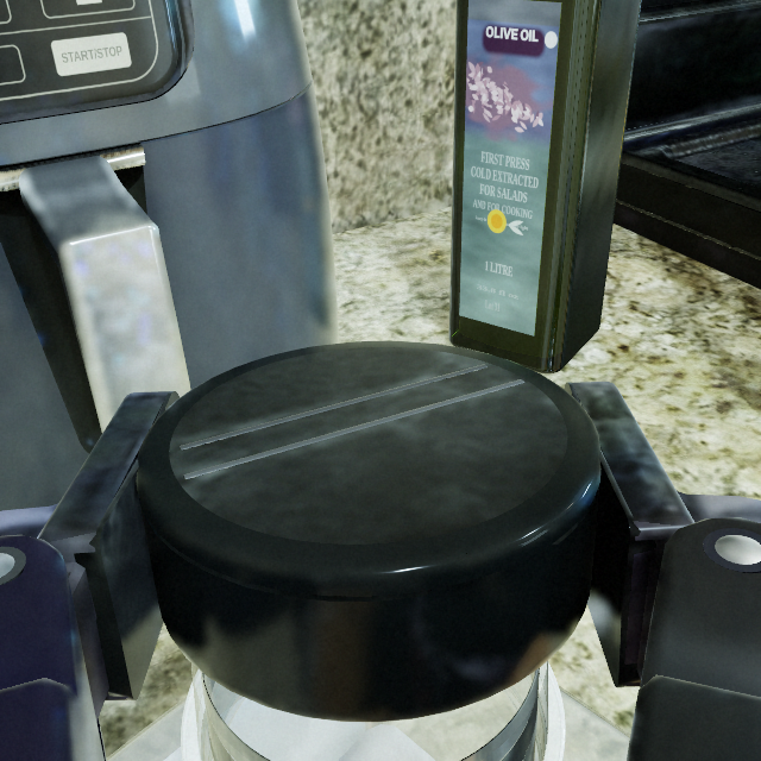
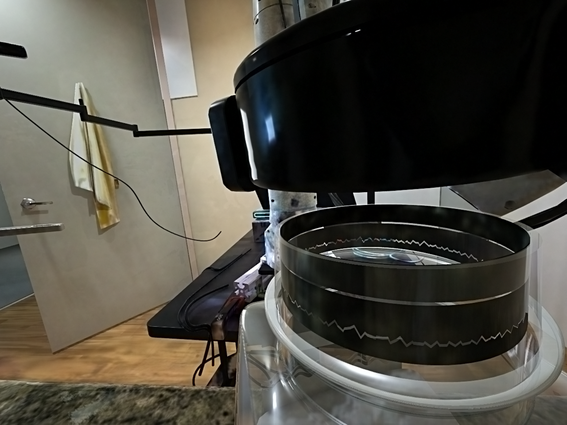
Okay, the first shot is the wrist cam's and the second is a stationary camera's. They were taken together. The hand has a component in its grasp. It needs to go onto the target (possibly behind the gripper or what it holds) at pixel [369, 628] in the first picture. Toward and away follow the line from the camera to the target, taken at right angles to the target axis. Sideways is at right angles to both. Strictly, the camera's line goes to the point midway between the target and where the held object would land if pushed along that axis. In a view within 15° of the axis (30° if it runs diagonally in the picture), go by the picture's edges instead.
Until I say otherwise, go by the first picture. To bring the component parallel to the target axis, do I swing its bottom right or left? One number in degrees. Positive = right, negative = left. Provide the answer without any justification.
0
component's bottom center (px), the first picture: (374, 557)
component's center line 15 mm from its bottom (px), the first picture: (369, 458)
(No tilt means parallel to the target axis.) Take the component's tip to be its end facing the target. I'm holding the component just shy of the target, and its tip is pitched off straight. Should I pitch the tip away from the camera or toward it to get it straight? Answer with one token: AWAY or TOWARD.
AWAY
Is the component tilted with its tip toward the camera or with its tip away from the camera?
It's tilted 6° with its tip toward the camera.
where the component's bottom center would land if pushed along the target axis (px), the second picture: (377, 222)
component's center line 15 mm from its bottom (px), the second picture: (375, 85)
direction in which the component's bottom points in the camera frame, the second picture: [0.13, 0.95, 0.28]
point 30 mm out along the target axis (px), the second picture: (382, 75)
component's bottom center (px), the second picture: (377, 162)
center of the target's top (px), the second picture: (382, 222)
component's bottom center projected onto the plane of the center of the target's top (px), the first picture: (376, 627)
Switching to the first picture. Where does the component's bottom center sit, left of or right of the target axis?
right
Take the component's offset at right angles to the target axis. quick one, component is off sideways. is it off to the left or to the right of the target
to the right
